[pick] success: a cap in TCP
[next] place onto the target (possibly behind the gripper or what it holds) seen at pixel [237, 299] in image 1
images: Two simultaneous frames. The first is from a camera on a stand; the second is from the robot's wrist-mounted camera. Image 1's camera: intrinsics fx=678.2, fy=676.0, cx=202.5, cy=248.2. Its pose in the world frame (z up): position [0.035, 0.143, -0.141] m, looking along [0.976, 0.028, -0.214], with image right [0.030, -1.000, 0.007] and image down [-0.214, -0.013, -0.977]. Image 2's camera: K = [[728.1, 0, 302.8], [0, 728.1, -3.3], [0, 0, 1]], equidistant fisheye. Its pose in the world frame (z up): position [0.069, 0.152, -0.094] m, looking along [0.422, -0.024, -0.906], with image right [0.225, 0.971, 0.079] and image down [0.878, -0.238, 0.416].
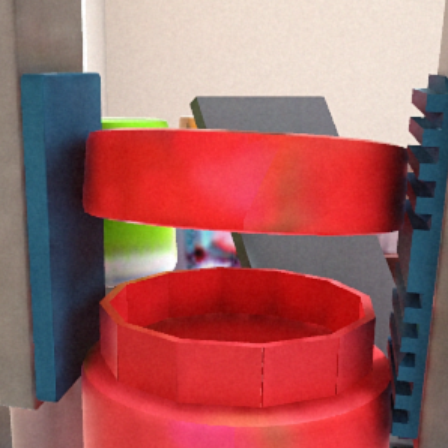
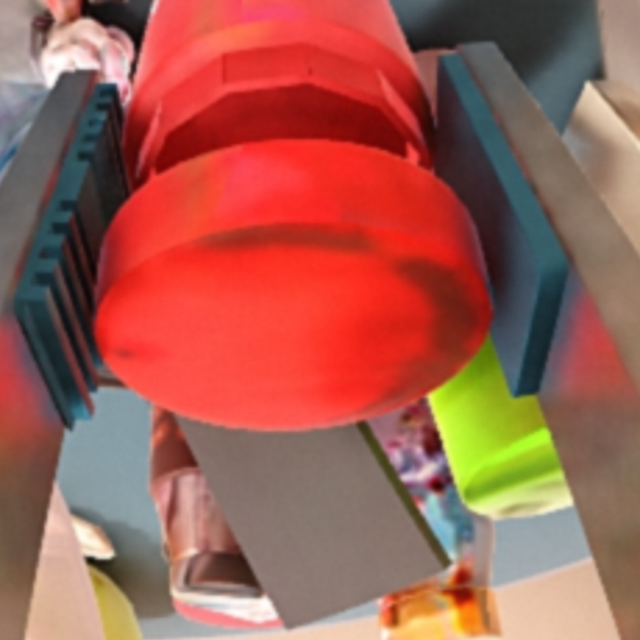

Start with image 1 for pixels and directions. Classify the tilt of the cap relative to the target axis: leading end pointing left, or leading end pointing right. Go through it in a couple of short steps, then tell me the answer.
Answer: Leading end at (241, 220)
10 mm back along its center line: (245, 153)
If it were straight, that would be at (242, 153)
The difference has a component of 2.6 px right
At about 6.74 px/mm, that's 2.6 / 6.74 = 0.4 mm
Its back end leans asin(0.4 / 10) = 2° that way, so its leading end points left
Final answer: left

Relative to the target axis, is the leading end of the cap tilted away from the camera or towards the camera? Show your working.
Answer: If it were straight, the cap would be seen about 80° from end-on
It's seen about 86° from end-on
Its back end leans 86 - 80 = 6° away from the camera, so its leading end points towards the camera
Final answer: towards

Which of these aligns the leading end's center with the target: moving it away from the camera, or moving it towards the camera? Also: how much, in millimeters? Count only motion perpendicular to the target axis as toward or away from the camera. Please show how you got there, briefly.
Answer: Image 1: leading end at (241, 220), target at (237, 299)
Image 2: leading end at (290, 272), target at (285, 201)
Let g be the gap along the axis, d the offset away from image 1's camera, and s the offset to the right in image 1
s ≈ 0.4 mm
In image 1 it looks 12.0 mm out along the axis: 0.96 g + 0.29 d = 12.0
In image 2 it looks 9.1 mm out along the axis: 0.65 g + 0.75 d + 0.11 s = 9.1
Solving: g = 12.0 mm, d = 1.7 mm
Final answer: towards, 1.7 mm
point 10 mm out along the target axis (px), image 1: (238, 235)
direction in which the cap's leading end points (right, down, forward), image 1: [-0.05, 0.99, 0.11]
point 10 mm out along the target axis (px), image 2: (289, 251)
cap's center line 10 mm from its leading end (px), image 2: (294, 337)
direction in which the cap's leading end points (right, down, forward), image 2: [-0.06, -0.51, 0.86]
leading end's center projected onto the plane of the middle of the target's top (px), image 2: (284, 210)
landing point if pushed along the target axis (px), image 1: (239, 296)
